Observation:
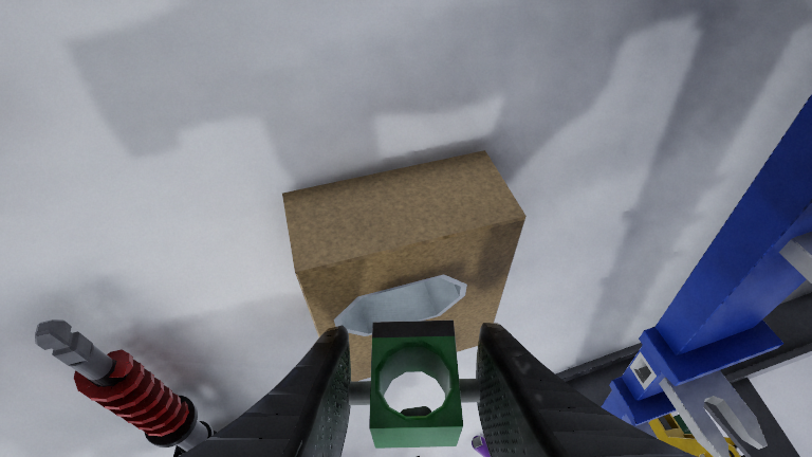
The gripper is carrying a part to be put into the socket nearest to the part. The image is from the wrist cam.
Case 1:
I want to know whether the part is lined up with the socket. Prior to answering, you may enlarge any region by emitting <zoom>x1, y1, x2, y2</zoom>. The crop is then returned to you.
<zoom>270, 207, 520, 457</zoom>
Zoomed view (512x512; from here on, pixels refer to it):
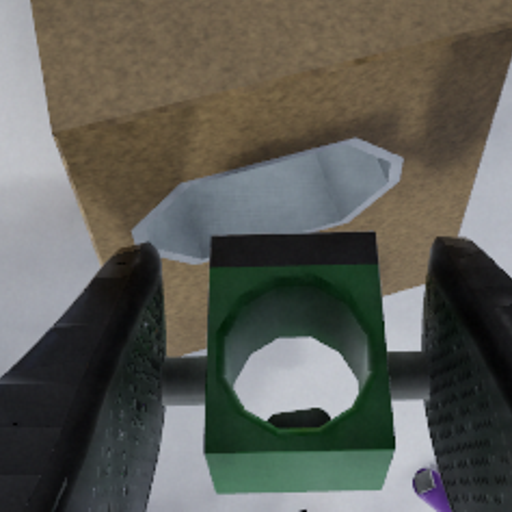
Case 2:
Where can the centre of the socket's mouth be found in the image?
[271, 204]
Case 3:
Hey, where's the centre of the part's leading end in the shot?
[293, 263]
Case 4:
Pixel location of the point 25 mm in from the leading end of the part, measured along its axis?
[298, 452]
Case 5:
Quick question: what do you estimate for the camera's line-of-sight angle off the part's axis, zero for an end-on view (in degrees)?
65 degrees
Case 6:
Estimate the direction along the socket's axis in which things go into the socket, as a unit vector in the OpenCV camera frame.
[-0.28, -0.74, 0.61]
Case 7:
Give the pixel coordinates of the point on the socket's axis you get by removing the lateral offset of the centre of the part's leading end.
[291, 265]
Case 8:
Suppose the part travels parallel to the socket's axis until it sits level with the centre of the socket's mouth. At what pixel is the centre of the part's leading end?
[273, 203]
